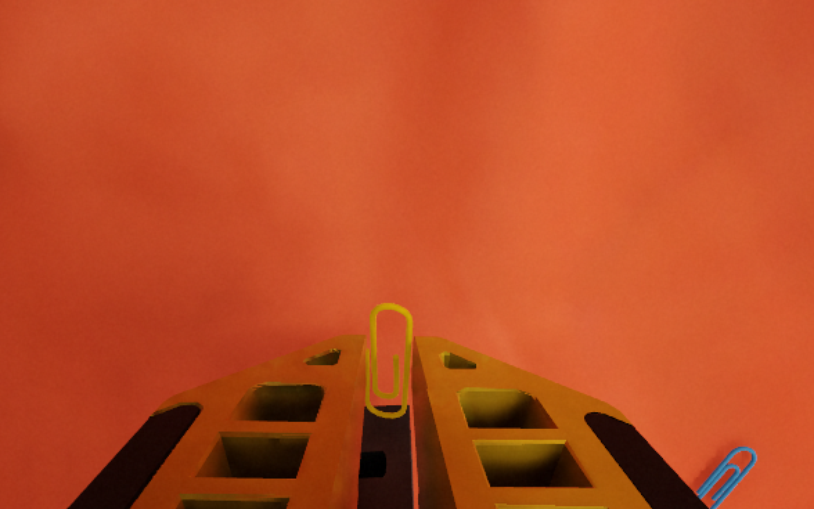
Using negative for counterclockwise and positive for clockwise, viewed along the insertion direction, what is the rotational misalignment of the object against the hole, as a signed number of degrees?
+10°
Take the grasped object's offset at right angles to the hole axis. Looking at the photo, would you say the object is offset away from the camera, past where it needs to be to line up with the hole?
Yes
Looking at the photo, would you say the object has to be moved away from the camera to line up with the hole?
No
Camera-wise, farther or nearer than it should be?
Farther
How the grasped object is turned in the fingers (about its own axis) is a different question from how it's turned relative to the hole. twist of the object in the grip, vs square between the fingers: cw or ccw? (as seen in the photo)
cw
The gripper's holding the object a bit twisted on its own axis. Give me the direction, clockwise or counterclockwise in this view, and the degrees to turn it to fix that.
Counterclockwise, 10°
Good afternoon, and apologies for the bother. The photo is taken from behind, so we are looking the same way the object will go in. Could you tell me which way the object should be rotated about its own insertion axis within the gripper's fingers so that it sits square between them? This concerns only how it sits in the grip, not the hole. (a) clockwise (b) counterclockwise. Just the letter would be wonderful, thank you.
b
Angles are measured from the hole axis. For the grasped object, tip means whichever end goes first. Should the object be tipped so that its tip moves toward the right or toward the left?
Its tip should move toward the right.
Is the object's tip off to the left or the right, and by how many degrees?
The left, 3°
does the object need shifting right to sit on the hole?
no
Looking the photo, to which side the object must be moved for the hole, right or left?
Left
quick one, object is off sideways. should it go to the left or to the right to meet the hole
to the left
